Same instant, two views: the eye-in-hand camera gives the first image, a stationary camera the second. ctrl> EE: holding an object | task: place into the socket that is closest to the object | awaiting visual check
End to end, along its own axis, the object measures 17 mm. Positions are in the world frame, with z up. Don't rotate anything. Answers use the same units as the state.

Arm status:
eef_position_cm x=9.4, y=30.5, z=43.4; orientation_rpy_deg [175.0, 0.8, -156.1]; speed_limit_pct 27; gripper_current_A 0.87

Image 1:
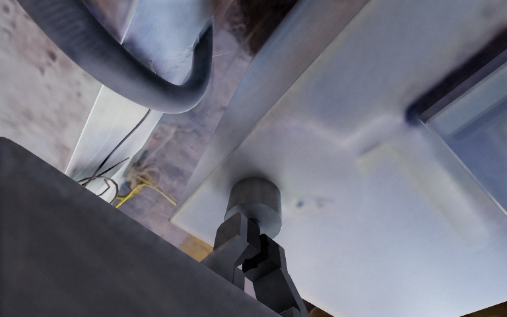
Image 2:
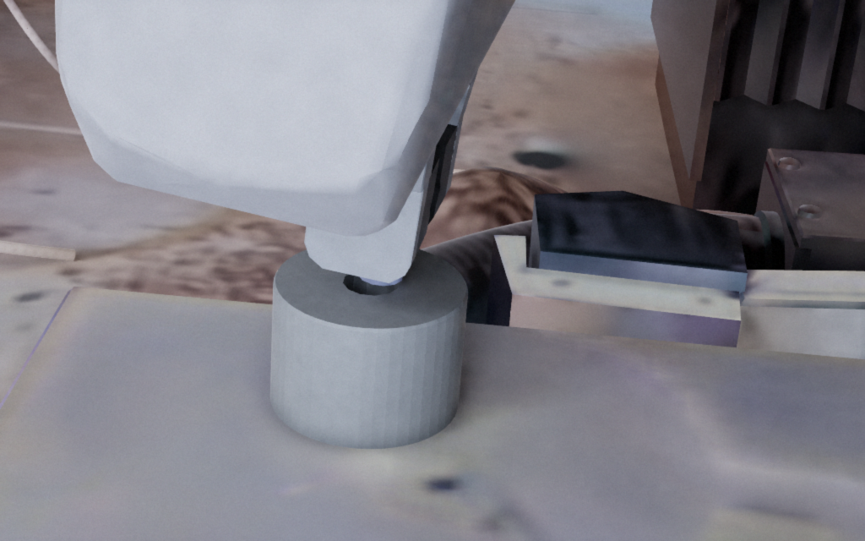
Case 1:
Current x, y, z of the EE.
x=9.4, y=30.5, z=43.4
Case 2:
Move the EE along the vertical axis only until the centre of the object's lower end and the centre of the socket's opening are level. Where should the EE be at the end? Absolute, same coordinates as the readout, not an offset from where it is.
x=9.4, y=30.5, z=43.3
